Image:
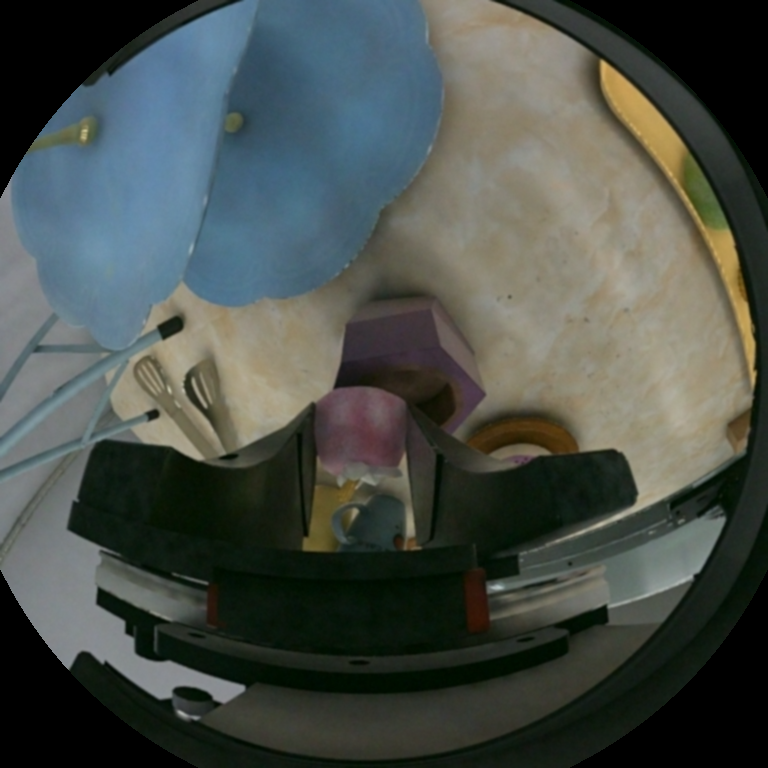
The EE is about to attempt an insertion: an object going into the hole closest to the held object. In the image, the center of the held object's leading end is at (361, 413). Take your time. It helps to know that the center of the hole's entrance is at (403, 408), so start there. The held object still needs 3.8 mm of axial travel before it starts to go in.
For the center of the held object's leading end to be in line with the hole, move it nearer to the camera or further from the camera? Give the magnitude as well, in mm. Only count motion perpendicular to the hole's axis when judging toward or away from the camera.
Further, 1.0 mm
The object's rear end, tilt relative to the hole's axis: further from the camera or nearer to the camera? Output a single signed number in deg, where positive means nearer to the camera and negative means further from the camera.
-6
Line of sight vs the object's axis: 59°
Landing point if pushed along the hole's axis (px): (361, 408)
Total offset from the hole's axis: 23.7 mm
